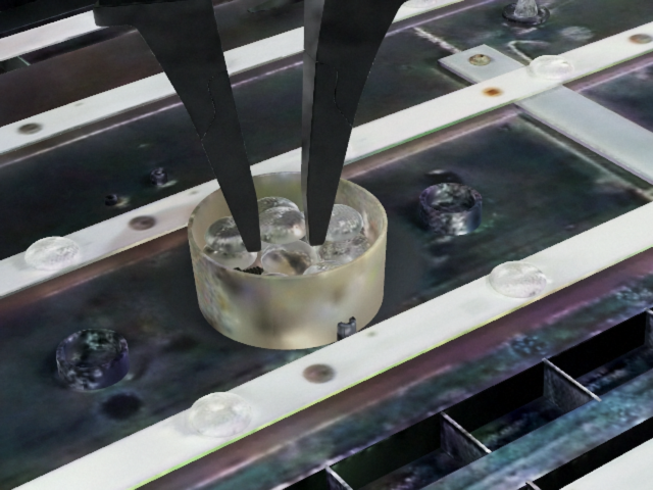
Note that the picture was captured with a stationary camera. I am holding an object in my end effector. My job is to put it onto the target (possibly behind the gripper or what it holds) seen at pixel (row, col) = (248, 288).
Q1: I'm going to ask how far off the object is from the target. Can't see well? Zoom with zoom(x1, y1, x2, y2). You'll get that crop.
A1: zoom(210, 190, 320, 300)
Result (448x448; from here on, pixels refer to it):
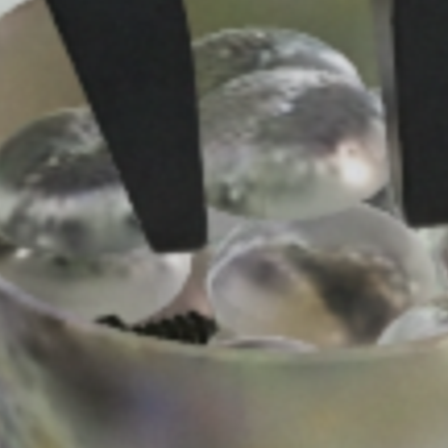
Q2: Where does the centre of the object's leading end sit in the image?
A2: (288, 159)
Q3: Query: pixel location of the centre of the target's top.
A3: (319, 236)
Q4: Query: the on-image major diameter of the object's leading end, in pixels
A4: 230 px
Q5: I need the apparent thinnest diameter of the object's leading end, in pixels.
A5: 124 px
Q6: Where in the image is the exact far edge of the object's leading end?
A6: (285, 98)
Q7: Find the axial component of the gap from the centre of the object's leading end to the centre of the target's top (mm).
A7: 4.3 mm
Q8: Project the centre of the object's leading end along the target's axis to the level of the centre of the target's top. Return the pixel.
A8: (290, 212)
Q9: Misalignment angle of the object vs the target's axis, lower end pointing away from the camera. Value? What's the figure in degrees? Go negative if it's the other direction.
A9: +0.1
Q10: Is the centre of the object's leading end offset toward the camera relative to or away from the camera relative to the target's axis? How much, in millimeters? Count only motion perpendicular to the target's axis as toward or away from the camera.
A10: away, 3.2 mm
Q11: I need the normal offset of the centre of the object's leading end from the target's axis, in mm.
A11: 3.7 mm
